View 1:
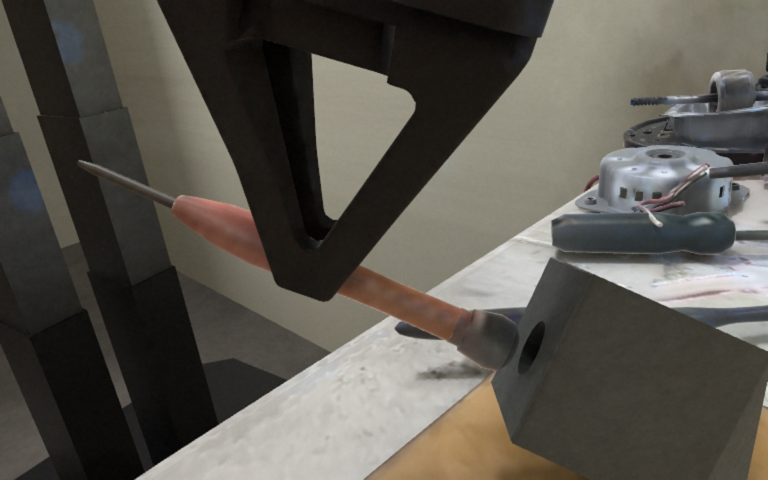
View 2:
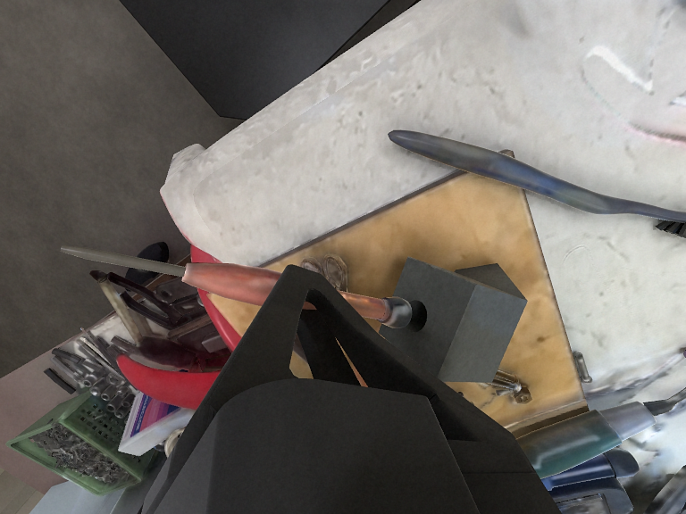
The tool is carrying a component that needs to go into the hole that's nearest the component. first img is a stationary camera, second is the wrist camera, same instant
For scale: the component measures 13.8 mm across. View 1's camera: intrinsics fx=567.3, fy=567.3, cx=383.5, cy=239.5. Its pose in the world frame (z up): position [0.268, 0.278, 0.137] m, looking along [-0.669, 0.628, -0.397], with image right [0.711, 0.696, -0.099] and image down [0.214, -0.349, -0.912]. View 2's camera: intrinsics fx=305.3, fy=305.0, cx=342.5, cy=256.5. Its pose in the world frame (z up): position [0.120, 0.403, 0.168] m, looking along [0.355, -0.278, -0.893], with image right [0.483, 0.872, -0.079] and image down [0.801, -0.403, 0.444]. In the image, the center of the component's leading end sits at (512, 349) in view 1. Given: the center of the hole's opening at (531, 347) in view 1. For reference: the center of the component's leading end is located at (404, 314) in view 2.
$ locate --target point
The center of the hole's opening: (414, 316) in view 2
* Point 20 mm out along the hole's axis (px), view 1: (456, 314)
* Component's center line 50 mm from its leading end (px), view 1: (326, 269)
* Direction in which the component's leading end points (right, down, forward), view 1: [0.92, 0.39, -0.05]
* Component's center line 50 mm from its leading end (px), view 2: (307, 295)
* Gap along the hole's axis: 4.1 mm
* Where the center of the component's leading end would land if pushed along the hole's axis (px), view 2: (410, 315)
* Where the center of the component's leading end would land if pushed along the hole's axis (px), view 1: (527, 356)

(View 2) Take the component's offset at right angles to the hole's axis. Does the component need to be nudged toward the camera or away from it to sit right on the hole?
Toward it

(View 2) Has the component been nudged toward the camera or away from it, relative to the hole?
Away from it

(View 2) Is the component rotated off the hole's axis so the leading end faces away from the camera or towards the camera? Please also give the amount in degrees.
Towards, 1°

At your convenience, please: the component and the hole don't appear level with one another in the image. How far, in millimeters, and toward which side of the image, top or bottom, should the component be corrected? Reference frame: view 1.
Toward the top, 2.3 mm

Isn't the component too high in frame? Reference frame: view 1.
No
